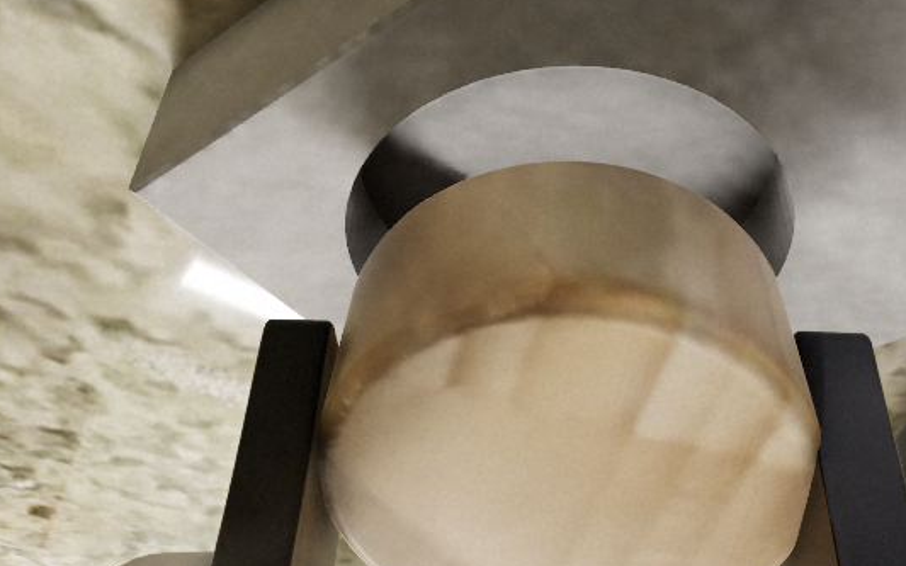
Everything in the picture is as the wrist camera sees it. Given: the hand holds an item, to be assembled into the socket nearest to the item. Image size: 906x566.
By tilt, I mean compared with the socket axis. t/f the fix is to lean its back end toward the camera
false
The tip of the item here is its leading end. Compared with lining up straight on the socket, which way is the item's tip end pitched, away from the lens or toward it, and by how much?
Away from the lens, 12°
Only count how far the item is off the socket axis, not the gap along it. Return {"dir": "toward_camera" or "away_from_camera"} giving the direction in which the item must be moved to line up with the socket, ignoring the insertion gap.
{"dir": "toward_camera"}
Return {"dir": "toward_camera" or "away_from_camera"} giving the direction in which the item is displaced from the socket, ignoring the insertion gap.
{"dir": "away_from_camera"}
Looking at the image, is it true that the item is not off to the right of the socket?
Yes
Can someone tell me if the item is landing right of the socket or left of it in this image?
It's landing left of it.
